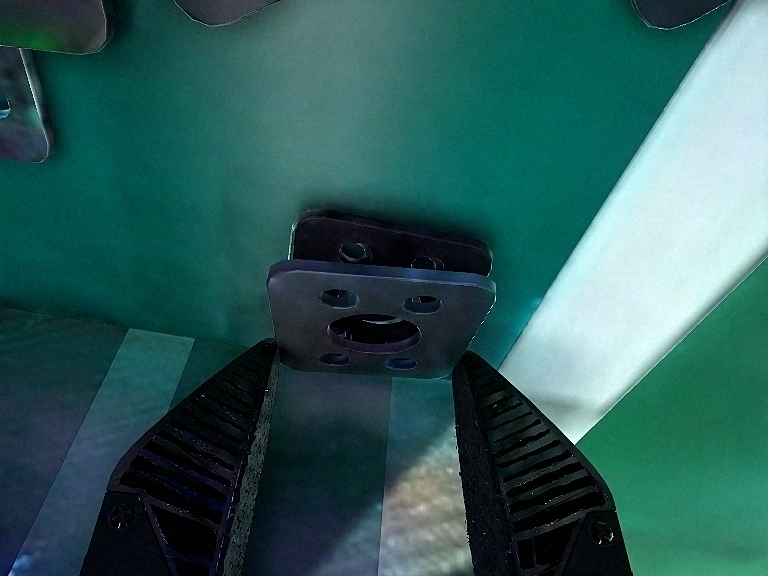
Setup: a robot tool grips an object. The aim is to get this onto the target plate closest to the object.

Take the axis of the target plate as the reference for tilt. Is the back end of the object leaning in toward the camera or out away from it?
away

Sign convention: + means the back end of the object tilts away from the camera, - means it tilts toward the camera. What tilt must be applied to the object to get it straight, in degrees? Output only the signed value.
-12

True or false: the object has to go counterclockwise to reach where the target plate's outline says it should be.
False.

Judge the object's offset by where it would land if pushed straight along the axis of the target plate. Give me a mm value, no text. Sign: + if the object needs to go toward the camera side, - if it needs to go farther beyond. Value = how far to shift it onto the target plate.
-7.1

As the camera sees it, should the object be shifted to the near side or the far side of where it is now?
the far side

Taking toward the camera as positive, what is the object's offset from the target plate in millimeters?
7.1 mm

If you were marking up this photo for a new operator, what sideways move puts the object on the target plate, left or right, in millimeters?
Right, 0.7 mm

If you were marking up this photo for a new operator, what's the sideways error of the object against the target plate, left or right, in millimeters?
Left, 0.7 mm

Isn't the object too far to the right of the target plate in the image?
No

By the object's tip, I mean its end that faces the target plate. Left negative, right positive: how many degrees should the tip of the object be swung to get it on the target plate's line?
4°

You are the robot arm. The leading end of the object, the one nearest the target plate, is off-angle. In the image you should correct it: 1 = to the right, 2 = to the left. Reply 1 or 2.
1
